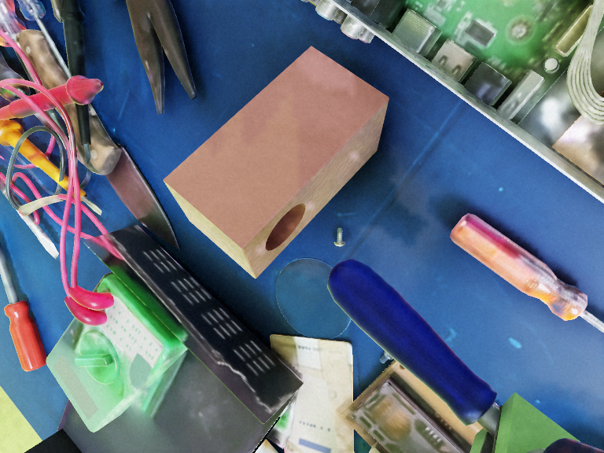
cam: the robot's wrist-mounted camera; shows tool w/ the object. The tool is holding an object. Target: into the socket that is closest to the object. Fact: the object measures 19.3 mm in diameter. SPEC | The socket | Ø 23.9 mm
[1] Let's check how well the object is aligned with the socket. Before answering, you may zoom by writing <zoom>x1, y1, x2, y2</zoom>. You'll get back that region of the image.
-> <zoom>210, 110, 550, 450</zoom>
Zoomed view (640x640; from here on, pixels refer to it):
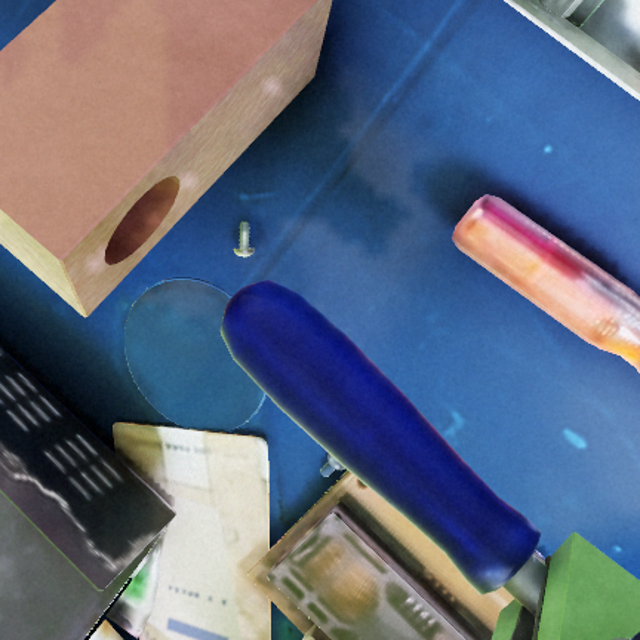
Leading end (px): [237, 298]
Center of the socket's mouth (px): [143, 221]
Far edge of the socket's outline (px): [155, 230]
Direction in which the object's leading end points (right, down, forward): [-0.66, -0.64, 0.39]
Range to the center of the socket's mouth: 18.4 cm
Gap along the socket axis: 26.4 mm
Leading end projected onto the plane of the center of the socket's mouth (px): [143, 220]
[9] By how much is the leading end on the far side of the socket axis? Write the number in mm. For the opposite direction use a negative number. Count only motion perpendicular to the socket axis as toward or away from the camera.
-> -0.1
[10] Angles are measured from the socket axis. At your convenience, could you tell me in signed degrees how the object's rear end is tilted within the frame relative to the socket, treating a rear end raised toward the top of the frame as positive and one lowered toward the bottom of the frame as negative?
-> -5°
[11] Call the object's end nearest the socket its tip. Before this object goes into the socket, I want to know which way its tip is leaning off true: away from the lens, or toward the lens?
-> Away from the lens
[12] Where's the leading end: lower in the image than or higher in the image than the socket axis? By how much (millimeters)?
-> 0.0 mm
